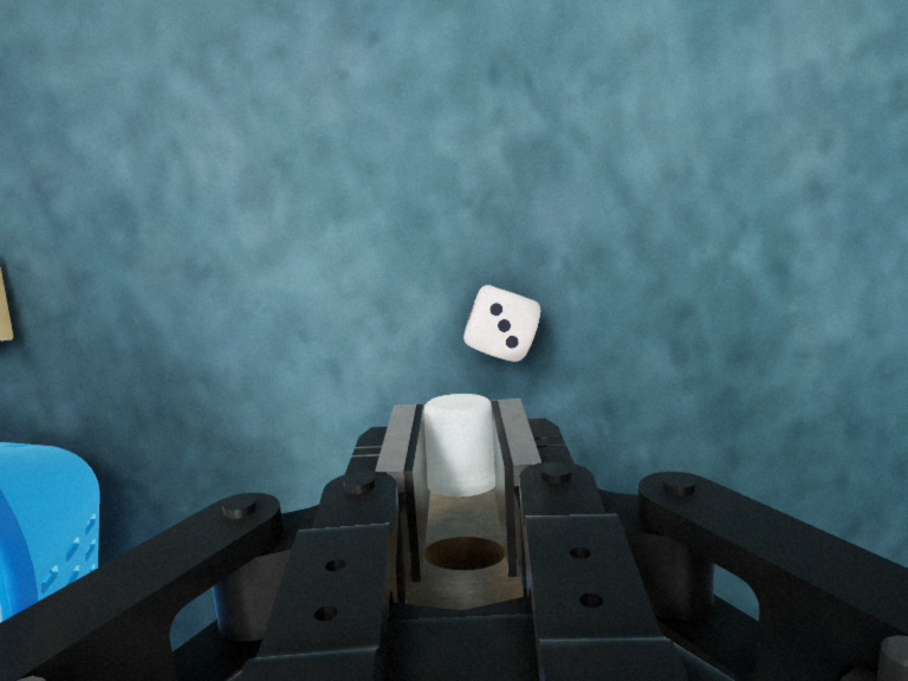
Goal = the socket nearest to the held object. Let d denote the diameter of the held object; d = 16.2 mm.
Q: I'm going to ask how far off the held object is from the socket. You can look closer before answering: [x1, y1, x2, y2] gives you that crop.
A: [310, 360, 570, 620]
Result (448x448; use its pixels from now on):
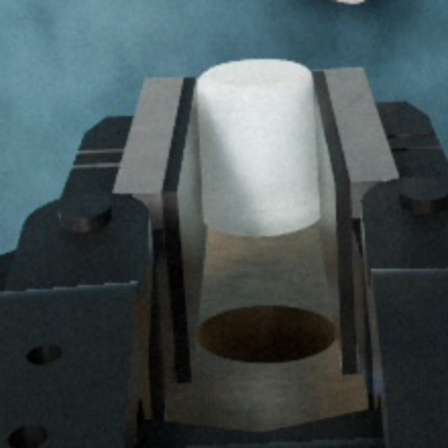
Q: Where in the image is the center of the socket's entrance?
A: x=266, y=332
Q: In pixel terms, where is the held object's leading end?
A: x=262, y=211
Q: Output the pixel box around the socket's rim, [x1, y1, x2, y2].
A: [196, 305, 337, 363]
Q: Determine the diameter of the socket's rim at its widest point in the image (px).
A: 141
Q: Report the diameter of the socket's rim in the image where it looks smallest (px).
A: 58
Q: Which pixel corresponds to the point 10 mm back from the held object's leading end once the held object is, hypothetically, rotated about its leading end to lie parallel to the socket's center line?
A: x=260, y=136
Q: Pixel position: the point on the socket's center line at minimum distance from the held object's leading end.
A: x=264, y=220
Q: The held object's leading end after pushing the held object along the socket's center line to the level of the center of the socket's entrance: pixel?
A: x=264, y=321
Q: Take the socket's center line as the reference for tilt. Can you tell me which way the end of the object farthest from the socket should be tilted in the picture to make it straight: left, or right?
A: Right
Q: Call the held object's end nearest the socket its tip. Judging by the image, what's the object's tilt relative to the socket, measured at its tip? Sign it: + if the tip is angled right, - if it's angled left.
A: 2°
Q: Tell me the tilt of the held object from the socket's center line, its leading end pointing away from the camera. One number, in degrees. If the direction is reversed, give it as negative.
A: 5
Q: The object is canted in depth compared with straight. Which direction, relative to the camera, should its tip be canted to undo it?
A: Toward the camera
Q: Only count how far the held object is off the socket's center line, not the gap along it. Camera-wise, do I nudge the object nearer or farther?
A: nearer
